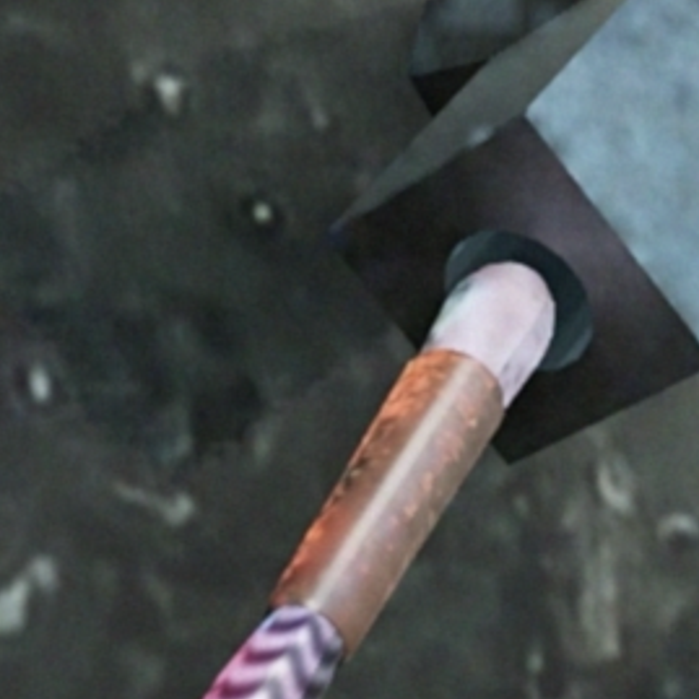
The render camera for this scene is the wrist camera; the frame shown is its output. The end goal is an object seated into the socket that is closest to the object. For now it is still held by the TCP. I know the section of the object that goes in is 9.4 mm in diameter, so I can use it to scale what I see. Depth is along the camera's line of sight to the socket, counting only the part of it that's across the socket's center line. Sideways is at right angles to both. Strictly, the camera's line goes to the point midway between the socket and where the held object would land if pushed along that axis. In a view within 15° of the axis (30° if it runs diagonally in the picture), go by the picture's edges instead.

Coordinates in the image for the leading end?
[523, 280]
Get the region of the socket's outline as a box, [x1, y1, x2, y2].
[445, 230, 593, 370]
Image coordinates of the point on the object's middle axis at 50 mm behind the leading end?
[286, 666]
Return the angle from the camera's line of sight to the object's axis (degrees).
43°
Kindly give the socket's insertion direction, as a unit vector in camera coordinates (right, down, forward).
[0.45, -0.53, 0.72]
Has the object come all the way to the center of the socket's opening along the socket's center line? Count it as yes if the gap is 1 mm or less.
Yes
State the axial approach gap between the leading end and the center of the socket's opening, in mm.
1 mm
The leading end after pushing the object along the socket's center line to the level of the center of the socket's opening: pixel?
[527, 275]
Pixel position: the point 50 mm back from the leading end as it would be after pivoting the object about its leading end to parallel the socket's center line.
[241, 620]
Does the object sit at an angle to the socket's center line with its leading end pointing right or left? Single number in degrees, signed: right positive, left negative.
-6
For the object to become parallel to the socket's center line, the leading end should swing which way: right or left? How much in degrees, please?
Right, 6°
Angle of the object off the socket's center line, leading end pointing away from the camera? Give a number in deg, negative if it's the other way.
-1
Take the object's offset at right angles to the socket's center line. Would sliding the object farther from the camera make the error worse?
No
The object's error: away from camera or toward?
Toward the camera.
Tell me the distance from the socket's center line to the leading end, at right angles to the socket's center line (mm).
3 mm
